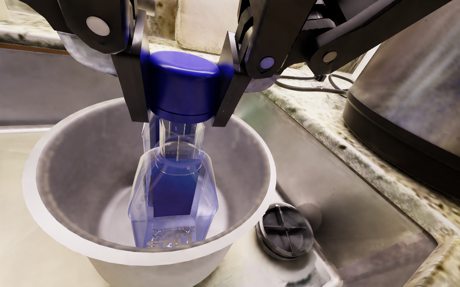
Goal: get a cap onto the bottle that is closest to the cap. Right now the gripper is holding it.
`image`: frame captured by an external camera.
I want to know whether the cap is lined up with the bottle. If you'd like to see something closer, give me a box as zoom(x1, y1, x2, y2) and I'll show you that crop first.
zoom(100, 40, 270, 210)
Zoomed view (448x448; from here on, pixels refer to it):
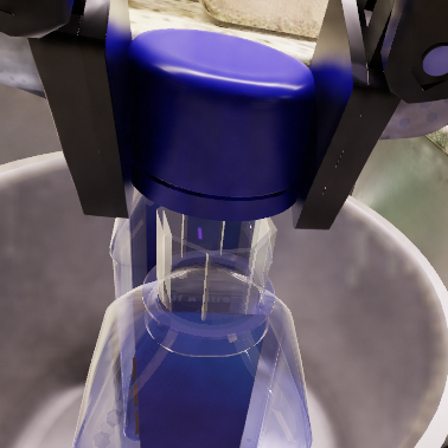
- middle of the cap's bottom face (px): [218, 175]
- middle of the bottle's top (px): [218, 219]
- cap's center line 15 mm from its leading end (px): [225, 98]
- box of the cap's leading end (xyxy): [128, 140, 299, 221]
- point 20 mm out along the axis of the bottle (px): [227, 135]
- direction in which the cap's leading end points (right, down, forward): [-0.23, 0.77, 0.59]
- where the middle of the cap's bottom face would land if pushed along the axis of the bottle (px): [212, 237]
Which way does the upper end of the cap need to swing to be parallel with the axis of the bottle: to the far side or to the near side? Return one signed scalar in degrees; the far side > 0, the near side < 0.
-0.9
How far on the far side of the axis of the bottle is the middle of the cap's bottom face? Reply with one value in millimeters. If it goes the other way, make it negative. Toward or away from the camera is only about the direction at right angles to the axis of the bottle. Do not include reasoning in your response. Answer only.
-7
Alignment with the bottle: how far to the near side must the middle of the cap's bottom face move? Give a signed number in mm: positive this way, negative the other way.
-7
